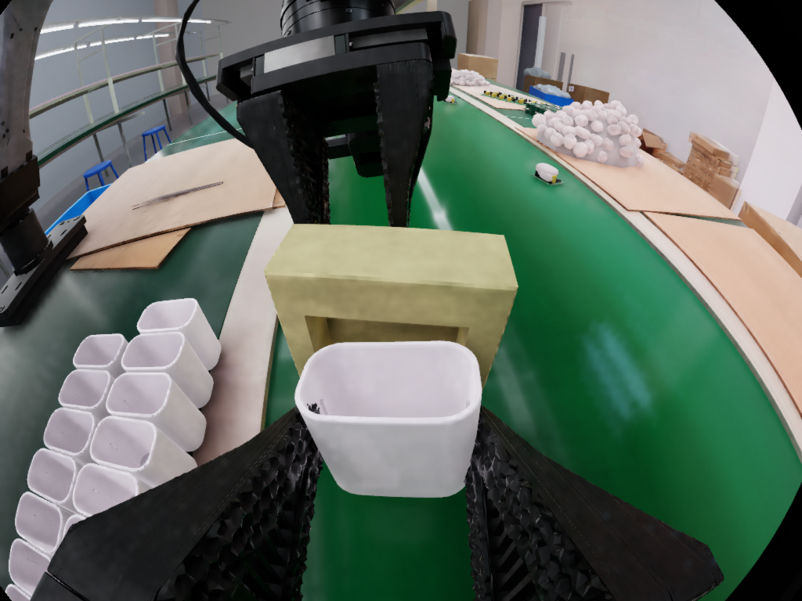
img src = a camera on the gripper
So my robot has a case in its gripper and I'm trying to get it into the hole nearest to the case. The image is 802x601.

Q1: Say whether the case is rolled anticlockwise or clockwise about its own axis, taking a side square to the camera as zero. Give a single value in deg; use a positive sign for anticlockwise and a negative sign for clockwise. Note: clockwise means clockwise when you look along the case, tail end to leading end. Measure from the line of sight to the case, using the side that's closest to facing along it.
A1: 9
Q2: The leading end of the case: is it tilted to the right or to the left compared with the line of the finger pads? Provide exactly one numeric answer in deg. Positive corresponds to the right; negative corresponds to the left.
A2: 3
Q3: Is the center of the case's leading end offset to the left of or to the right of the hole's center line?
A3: Right
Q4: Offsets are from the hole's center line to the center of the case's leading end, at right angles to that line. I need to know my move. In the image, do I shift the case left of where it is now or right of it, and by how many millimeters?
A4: Left of it, 4.9 mm
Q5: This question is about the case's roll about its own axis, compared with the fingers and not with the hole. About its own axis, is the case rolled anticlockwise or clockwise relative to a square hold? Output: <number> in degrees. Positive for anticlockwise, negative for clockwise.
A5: 7
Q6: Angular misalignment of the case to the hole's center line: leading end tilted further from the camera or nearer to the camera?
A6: Further
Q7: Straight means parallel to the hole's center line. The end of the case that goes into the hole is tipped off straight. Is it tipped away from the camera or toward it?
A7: away
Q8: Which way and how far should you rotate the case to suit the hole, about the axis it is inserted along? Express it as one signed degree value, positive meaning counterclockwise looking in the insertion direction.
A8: -6°
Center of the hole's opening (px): (386, 368)
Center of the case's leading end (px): (399, 392)
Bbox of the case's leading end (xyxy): [328, 339, 458, 429]
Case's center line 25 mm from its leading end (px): (391, 462)
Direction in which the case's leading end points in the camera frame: [0.07, -0.56, 0.83]
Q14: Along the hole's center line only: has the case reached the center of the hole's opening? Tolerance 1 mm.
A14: No
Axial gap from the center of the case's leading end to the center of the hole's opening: 7.9 mm
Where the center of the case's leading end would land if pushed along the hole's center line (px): (401, 371)
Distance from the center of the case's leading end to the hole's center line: 4.9 mm
